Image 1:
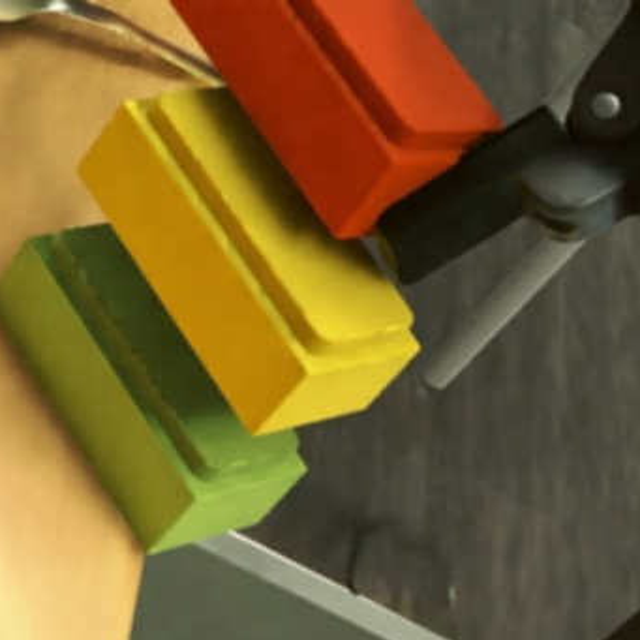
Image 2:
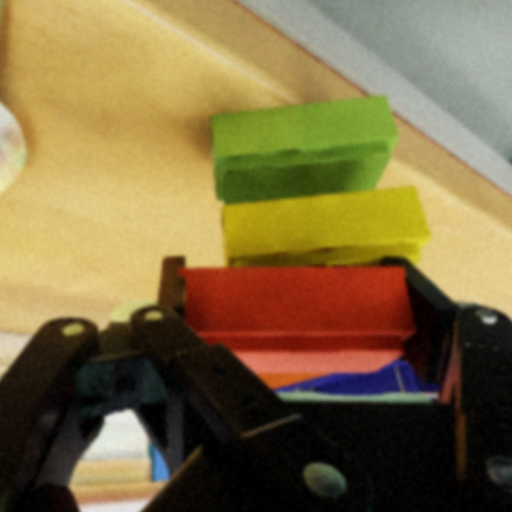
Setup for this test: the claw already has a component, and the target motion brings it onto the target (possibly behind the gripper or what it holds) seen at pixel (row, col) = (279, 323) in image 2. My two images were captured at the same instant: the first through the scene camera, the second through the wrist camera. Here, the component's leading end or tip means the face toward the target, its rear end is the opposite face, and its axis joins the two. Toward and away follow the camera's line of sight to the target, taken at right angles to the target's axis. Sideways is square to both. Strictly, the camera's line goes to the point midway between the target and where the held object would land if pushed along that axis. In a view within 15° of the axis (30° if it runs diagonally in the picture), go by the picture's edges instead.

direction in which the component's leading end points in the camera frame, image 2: [0.00, -0.89, 0.45]
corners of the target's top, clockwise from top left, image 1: (151, 90), (251, 81), (422, 323), (324, 344)
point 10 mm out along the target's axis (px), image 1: (316, 170)
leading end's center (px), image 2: (281, 286)
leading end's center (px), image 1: (305, 111)
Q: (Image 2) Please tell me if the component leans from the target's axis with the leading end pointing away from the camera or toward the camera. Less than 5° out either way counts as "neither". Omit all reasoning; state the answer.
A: neither
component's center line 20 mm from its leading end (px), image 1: (362, 30)
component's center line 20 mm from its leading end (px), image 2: (287, 350)
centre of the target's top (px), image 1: (286, 207)
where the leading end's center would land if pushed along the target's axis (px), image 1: (288, 132)
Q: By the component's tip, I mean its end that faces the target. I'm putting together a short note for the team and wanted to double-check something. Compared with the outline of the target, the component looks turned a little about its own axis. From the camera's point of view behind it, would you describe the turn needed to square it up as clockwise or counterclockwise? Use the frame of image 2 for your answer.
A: Counterclockwise
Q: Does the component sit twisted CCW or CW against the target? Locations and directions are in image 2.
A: It sits twisted 5° CW.
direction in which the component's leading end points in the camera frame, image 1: [-0.45, 0.61, 0.66]
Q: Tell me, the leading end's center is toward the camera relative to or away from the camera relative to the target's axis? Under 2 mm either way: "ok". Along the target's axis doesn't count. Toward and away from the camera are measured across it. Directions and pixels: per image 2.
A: toward
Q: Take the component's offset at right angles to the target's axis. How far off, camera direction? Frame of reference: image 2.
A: 16.7 mm too close to the camera.
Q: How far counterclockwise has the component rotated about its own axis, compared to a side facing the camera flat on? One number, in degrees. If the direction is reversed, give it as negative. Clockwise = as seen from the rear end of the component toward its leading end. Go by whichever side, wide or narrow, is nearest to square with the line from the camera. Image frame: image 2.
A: -12
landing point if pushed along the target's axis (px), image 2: (278, 269)
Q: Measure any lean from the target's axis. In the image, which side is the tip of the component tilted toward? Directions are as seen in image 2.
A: Right
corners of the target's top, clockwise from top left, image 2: (236, 273), (426, 255), (400, 285), (235, 300)
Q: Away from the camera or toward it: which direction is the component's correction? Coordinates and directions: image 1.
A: Toward the camera.
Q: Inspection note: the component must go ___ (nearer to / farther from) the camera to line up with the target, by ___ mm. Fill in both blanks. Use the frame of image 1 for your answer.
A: Nearer to, 19.8 mm
